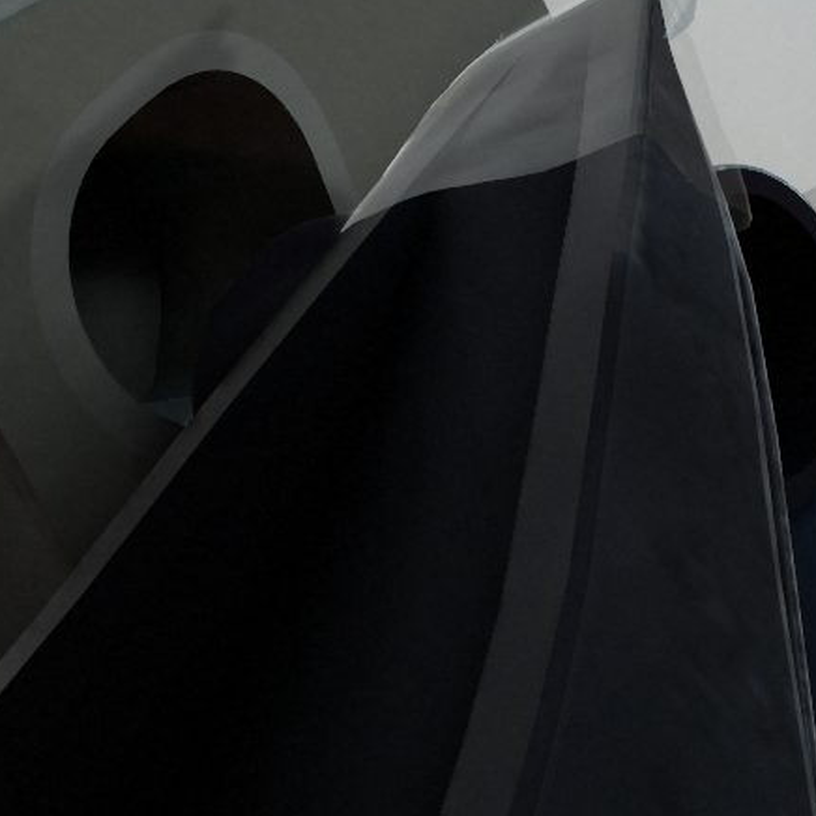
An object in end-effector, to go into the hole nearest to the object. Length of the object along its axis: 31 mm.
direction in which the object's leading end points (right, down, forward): [-0.73, 0.18, 0.66]
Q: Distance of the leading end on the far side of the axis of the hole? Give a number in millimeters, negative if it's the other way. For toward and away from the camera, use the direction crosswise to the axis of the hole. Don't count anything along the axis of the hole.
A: -0.9
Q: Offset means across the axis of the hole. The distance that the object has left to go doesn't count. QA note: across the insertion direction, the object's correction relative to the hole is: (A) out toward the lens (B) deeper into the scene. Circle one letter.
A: B
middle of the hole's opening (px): (220, 246)
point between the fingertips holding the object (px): (666, 163)
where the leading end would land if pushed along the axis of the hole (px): (231, 392)
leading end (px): (309, 380)
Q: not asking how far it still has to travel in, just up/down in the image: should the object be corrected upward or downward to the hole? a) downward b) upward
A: b
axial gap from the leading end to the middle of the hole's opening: 6.8 mm
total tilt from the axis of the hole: 0°
